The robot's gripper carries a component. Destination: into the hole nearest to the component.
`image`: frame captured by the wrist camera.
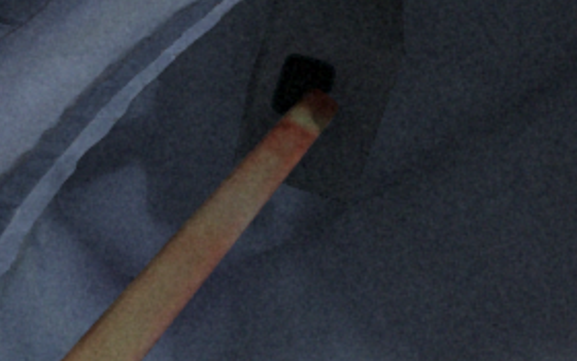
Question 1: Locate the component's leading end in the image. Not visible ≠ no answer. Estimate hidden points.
[320, 104]
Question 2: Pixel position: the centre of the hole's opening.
[302, 88]
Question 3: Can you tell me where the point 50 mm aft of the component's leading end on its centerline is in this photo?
[246, 191]
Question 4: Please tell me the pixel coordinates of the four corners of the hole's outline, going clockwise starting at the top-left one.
[289, 54], [335, 68], [316, 122], [271, 108]
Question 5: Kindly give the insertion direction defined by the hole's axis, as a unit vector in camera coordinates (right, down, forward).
[0.26, -0.33, 0.91]
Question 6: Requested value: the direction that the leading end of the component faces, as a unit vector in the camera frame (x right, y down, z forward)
[0.45, -0.22, 0.86]
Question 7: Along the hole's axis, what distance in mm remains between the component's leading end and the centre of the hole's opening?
3 mm
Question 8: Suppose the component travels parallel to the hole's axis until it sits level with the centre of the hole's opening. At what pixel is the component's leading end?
[320, 97]
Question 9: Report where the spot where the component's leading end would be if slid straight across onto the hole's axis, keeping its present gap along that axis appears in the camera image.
[302, 95]
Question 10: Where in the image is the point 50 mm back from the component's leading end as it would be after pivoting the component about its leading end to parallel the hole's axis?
[310, 228]
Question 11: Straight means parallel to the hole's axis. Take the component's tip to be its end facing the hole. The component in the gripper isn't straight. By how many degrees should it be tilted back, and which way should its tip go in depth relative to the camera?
5°, tip toward the camera
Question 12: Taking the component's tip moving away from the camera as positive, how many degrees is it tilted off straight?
5°
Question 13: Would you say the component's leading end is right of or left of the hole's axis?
Right
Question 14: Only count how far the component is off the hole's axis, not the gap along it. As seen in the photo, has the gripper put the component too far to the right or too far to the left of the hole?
It has put it too far to the right.
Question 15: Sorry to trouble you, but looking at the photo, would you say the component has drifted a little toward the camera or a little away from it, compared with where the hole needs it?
away
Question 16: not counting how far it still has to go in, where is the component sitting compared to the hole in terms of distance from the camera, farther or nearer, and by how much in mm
farther, 1 mm
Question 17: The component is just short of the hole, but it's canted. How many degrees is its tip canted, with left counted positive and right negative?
-12°
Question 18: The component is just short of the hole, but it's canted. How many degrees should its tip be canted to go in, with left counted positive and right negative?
+12°
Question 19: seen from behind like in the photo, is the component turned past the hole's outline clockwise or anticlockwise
clockwise
